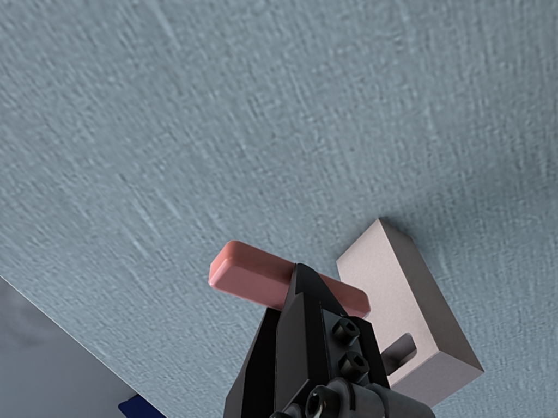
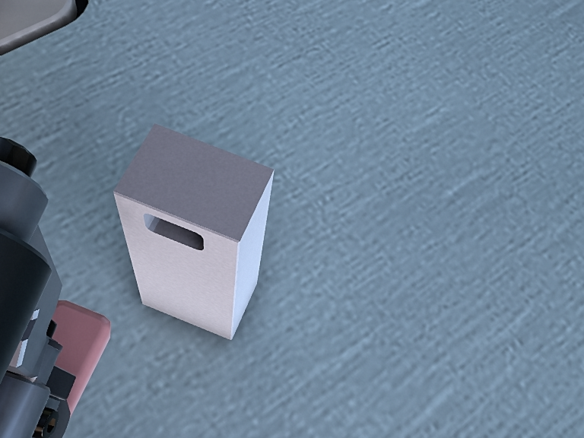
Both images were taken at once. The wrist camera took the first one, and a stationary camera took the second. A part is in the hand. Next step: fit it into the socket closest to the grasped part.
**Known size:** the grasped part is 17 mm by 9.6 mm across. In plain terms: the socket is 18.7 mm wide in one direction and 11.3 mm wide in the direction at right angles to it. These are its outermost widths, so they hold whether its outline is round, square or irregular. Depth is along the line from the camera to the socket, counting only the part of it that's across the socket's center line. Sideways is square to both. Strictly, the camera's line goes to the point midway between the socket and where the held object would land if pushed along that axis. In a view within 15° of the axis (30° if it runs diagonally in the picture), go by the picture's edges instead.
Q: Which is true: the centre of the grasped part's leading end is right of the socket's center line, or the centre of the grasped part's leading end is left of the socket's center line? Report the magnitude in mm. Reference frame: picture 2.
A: Left, 10.5 mm

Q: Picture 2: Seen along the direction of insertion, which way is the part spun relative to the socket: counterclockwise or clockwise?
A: It's spun clockwise.

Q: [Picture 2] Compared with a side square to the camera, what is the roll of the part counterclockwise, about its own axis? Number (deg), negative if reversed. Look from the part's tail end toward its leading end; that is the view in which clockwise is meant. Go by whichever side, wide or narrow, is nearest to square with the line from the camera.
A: 10

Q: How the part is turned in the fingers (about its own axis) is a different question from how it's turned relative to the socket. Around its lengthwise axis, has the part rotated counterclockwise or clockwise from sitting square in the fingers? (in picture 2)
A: Clockwise

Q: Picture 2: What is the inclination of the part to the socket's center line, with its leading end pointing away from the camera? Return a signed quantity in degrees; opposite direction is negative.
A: 5

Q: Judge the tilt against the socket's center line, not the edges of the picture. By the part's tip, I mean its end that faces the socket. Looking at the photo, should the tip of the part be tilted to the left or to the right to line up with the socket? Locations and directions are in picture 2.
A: To the right.
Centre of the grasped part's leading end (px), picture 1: (357, 313)
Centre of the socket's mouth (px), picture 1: (397, 354)
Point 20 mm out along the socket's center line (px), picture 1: (361, 337)
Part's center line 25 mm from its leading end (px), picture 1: (302, 293)
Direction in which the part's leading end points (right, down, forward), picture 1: [0.84, 0.39, 0.37]
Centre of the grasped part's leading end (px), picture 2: (85, 311)
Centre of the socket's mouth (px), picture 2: (173, 232)
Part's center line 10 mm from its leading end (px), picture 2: (67, 345)
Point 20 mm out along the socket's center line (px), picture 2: (141, 291)
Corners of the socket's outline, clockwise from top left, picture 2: (142, 211), (203, 235), (203, 252), (146, 229)
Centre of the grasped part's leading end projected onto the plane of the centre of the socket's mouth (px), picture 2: (140, 216)
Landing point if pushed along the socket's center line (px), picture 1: (417, 342)
